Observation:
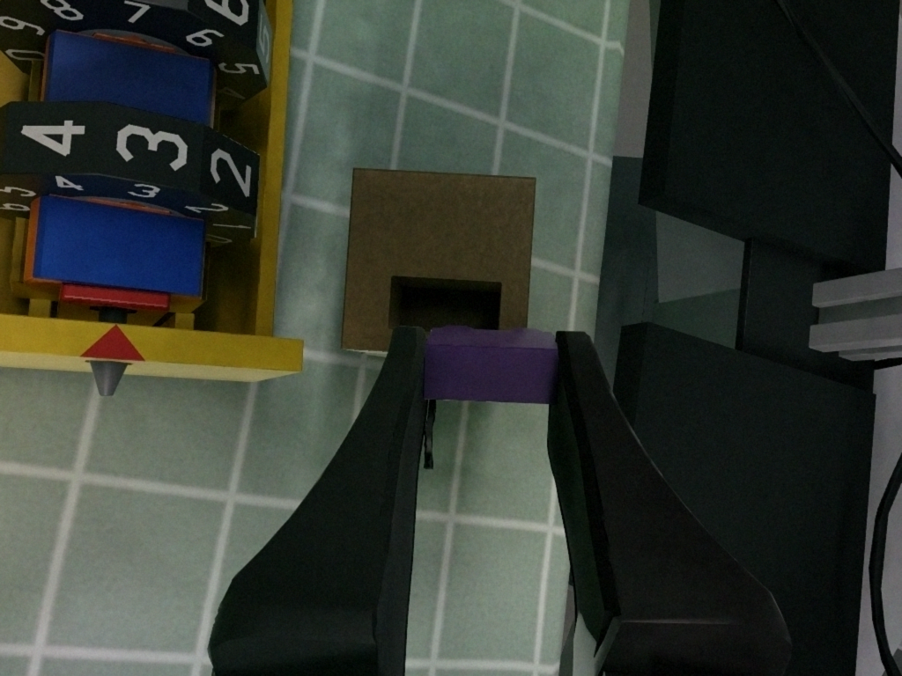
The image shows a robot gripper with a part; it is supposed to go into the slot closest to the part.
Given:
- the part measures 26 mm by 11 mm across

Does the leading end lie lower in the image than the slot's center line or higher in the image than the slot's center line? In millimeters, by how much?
lower, 8.0 mm

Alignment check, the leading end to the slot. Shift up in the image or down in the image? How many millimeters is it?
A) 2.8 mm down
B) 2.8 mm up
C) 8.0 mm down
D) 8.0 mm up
D

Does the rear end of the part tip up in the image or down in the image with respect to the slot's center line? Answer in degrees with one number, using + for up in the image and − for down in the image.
-12

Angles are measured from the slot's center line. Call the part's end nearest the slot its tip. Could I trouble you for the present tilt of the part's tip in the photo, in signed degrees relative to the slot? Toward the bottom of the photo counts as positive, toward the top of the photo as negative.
-12°

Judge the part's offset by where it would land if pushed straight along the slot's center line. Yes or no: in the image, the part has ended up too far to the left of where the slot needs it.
No

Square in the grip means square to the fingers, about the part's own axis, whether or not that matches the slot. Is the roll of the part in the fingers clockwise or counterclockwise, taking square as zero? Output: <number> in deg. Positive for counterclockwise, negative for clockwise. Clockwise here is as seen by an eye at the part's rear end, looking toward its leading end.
-1

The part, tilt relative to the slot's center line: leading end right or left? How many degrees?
0°

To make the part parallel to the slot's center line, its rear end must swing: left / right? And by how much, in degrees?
0°
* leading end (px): [491, 334]
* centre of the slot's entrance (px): [444, 305]
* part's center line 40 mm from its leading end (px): [490, 367]
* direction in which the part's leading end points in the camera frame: [0.05, -0.17, 0.98]

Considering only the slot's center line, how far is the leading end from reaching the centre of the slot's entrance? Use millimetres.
Hard to tell when looking along the axis: about 0 to 18 mm. A look from the side would help.
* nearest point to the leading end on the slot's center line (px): [442, 302]
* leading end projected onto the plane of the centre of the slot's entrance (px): [491, 335]
